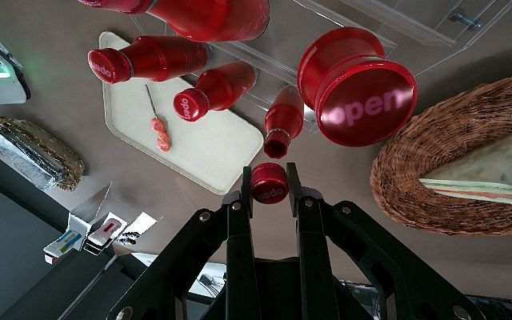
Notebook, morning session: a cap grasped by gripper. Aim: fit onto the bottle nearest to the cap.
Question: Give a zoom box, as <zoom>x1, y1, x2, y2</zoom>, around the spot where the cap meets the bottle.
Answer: <zoom>210, 120, 310, 220</zoom>
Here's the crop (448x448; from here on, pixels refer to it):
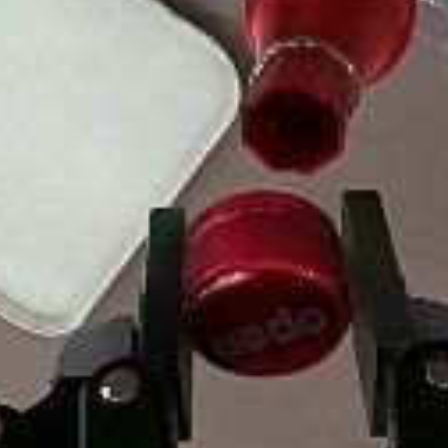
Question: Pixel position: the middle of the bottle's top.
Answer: (292, 130)
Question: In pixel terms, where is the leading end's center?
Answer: (261, 255)
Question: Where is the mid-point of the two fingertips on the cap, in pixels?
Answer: (259, 235)
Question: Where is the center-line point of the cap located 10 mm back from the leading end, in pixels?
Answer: (263, 294)
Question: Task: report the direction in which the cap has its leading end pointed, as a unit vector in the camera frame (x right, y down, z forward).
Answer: [0.02, -0.58, 0.82]
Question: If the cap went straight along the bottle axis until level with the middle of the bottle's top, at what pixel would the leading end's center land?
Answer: (293, 147)
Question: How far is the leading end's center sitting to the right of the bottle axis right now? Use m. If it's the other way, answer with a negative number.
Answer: 0.0012
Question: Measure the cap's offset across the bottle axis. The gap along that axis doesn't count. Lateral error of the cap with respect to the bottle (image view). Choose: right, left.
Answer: Right
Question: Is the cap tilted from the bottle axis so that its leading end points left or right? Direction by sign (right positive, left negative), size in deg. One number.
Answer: -13
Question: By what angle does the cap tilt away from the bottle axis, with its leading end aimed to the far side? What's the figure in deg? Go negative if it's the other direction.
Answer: 3
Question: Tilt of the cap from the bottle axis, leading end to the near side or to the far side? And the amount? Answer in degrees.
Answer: 3 deg to the far side
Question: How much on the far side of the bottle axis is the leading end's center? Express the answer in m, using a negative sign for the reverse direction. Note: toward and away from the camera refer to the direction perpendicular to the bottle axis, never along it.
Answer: 0.0040
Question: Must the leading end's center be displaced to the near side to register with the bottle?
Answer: Yes
